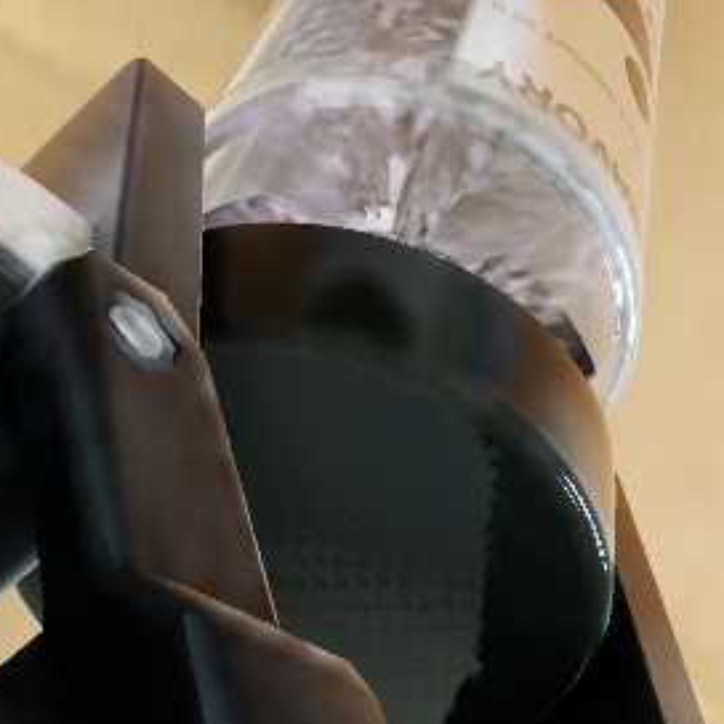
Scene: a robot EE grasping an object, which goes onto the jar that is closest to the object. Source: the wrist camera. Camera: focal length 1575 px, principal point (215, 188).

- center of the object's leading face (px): (315, 458)
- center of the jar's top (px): (377, 312)
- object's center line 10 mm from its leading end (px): (292, 554)
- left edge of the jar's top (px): (140, 231)
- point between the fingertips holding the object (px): (310, 333)
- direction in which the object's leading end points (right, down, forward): [0.21, -0.55, 0.81]
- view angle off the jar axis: 36°
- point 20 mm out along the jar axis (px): (329, 459)
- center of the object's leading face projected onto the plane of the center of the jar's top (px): (359, 327)
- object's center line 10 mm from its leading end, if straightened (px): (285, 546)
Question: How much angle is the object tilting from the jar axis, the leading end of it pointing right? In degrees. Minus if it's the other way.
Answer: -4
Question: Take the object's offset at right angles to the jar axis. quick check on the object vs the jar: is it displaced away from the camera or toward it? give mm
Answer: away from the camera, 2.1 mm
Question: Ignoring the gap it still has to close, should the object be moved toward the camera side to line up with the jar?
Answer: Yes
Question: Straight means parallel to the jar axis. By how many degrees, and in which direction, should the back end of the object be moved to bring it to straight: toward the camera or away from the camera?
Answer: 3°, toward the camera
